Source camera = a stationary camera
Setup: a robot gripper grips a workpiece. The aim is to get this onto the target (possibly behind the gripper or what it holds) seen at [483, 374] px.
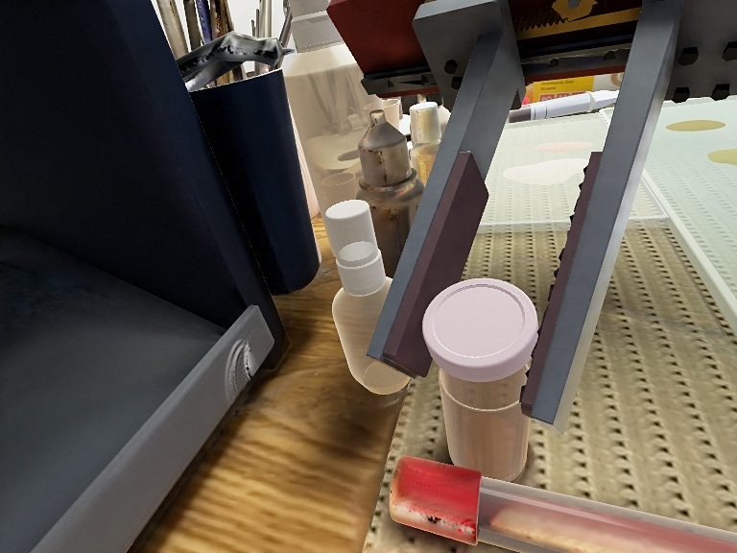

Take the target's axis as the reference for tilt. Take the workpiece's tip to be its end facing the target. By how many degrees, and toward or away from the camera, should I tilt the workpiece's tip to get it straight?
13 degrees, toward the camera.

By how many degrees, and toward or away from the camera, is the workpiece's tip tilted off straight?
13 degrees, away from the camera.

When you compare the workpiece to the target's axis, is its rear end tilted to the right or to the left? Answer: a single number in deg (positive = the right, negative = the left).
-6

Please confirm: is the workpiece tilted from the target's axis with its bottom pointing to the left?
No
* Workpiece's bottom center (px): (480, 333)
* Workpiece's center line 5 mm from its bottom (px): (477, 320)
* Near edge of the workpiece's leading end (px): (484, 383)
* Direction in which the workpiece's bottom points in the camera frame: [0.33, 0.67, 0.67]
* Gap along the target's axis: 13.0 mm
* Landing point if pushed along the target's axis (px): (482, 374)
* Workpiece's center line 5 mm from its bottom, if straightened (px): (479, 316)
